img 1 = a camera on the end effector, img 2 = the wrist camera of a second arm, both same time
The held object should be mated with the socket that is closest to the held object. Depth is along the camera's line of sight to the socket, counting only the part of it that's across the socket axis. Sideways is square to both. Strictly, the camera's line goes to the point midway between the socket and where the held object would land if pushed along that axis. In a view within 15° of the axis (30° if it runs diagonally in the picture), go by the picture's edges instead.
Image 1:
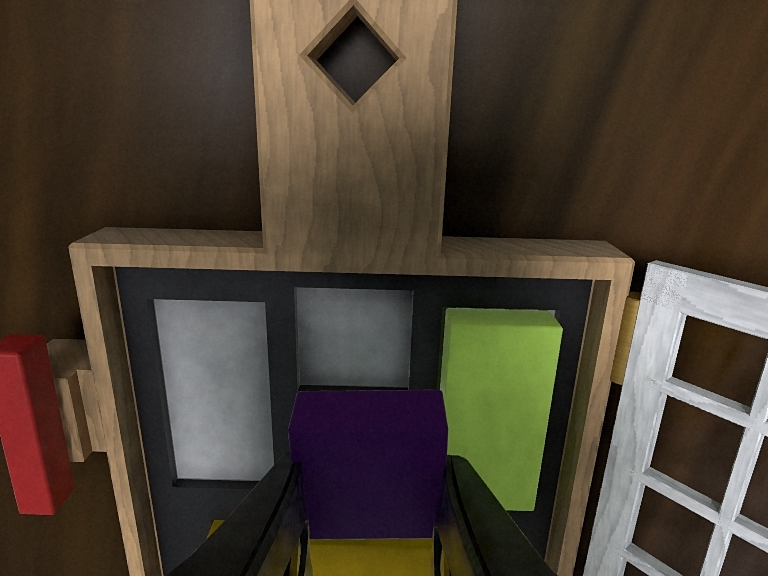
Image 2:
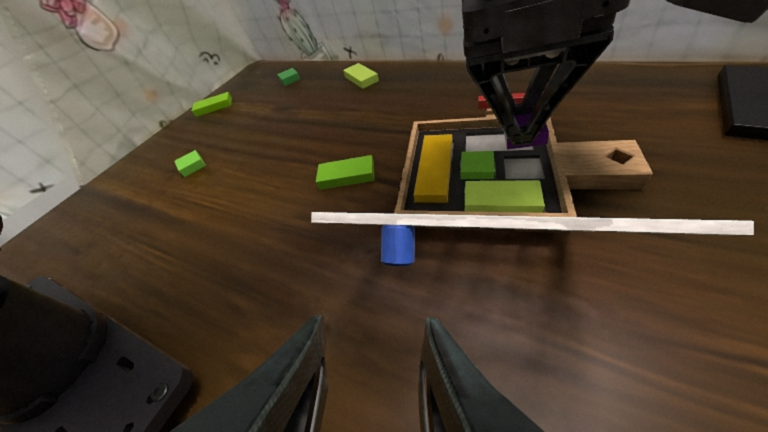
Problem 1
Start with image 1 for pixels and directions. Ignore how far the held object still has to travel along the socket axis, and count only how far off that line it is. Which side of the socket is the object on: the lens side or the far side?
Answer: the far side
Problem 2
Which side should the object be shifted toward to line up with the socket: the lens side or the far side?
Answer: the lens side
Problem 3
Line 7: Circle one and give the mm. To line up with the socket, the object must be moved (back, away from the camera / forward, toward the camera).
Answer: Forward, toward the camera, 4.4 mm
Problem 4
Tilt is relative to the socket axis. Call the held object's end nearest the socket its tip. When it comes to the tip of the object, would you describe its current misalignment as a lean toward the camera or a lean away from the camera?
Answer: Toward
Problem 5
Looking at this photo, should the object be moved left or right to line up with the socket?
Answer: It should be moved left.
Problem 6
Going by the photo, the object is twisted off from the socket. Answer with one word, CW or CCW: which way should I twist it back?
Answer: CW
